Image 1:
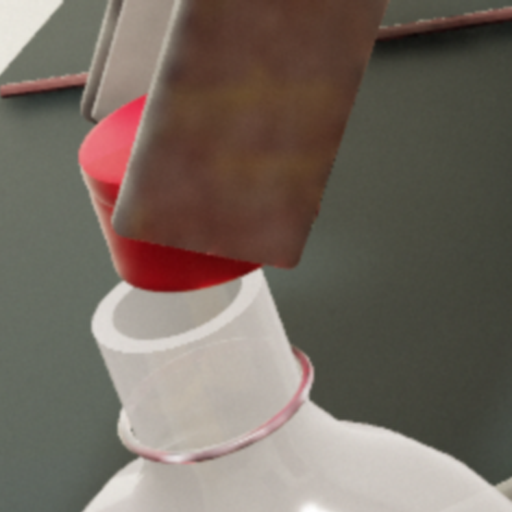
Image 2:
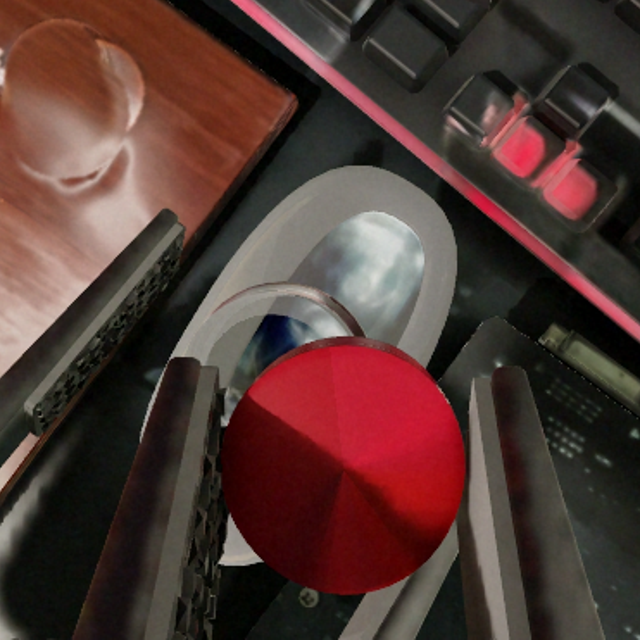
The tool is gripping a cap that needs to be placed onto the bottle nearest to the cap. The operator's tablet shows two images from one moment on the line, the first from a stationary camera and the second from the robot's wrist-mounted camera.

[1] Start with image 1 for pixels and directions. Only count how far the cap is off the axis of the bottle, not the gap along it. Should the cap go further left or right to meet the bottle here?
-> left
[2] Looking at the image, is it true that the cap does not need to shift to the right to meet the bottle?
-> Yes
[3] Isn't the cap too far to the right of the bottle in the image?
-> Yes
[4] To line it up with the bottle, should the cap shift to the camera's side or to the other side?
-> the camera's side
